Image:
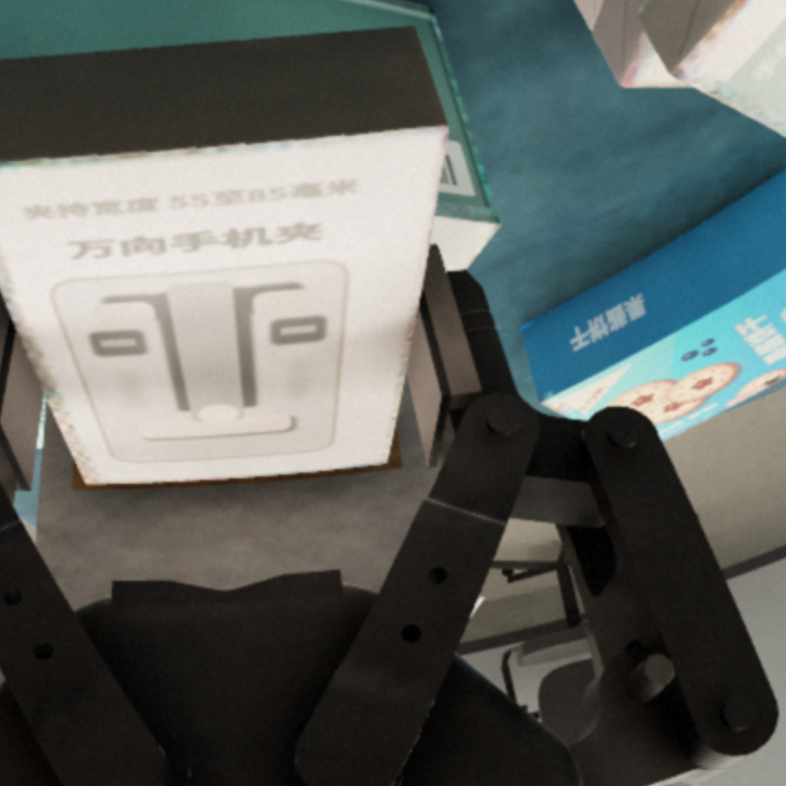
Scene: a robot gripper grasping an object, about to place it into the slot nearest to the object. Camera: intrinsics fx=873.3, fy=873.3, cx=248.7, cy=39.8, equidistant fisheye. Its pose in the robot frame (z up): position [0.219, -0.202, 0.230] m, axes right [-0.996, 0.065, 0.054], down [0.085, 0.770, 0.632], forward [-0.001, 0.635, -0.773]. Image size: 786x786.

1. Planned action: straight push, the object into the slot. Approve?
Not yet. Move the object 5 mm away from the camera. Then guide it straight in.
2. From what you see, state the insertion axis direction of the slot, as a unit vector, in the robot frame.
[0.00, 1.00, 0.00]
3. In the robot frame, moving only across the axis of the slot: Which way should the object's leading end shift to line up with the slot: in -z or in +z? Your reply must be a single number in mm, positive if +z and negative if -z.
-5
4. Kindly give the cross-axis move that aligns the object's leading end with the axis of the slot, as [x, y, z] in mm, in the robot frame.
[0.6, 0.0, -5.0]
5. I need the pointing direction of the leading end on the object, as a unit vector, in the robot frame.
[0.00, 1.00, 0.02]
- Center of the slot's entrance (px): [233, 435]
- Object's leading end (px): [233, 435]
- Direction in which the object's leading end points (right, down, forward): [0.06, 0.78, 0.62]
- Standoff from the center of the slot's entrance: 10 mm
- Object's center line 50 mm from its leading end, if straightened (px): [212, 329]
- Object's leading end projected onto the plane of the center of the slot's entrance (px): [236, 452]
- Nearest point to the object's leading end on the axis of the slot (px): [230, 417]
